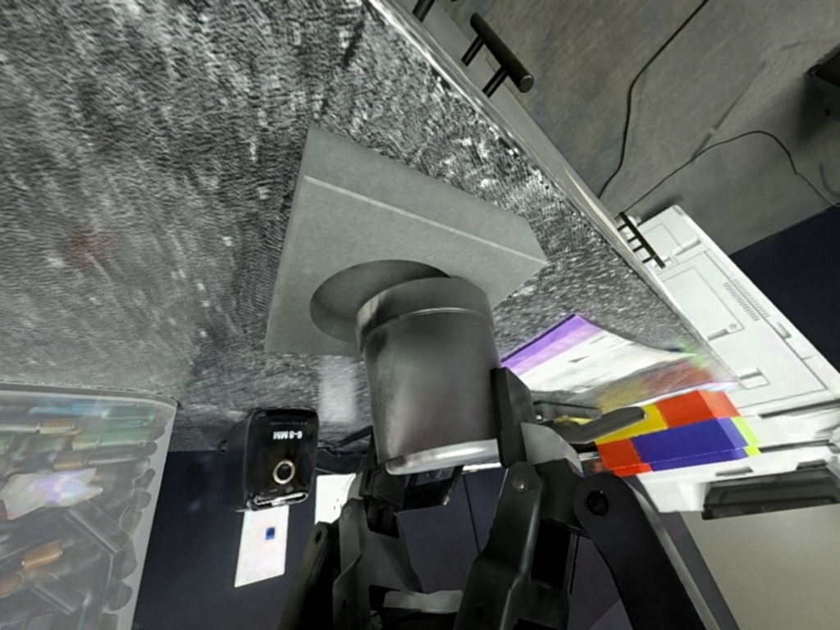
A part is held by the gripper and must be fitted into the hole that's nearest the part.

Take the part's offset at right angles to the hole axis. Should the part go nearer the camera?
Yes
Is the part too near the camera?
No
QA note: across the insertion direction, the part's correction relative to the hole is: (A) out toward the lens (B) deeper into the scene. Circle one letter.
A
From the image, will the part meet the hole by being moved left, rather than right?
Yes
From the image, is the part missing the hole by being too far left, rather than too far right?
No
